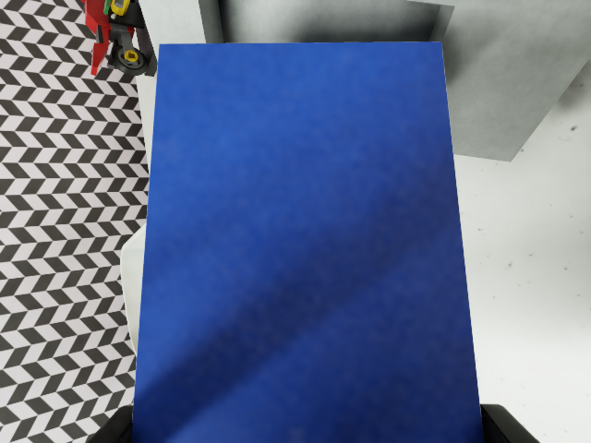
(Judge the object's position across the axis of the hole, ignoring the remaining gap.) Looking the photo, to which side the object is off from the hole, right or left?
Left
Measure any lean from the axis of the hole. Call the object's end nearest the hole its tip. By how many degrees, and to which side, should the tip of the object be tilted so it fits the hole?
12° to the right
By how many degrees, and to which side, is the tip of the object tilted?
12° to the left
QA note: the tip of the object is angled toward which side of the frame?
Left
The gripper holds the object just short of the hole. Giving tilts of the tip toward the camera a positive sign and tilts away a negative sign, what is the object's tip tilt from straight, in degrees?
+18°
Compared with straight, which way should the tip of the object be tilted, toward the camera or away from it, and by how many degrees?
Away from the camera, 18°
